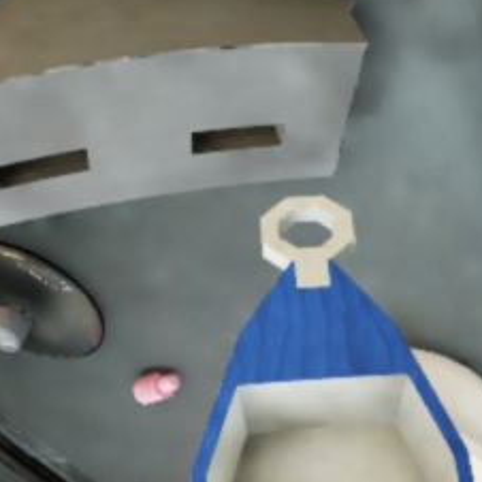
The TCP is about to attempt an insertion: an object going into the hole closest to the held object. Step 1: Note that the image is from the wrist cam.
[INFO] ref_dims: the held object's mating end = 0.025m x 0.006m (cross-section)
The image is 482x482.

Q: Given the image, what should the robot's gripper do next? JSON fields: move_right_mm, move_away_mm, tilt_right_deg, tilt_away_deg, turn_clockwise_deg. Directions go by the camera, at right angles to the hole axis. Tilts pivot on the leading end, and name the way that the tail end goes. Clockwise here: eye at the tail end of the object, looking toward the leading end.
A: {"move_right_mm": -12.3, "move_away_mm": -9.8, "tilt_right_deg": 10, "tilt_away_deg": 6, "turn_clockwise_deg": 8}
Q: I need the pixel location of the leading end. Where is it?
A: (304, 203)
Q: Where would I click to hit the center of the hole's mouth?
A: (238, 138)
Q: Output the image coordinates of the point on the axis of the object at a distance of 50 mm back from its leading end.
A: (318, 344)
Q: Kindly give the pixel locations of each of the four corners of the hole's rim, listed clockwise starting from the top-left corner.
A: (191, 132), (285, 123), (282, 145), (191, 154)
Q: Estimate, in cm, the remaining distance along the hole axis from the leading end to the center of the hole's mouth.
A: 2.53 cm
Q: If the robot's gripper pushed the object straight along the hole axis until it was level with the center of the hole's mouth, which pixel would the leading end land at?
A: (284, 147)
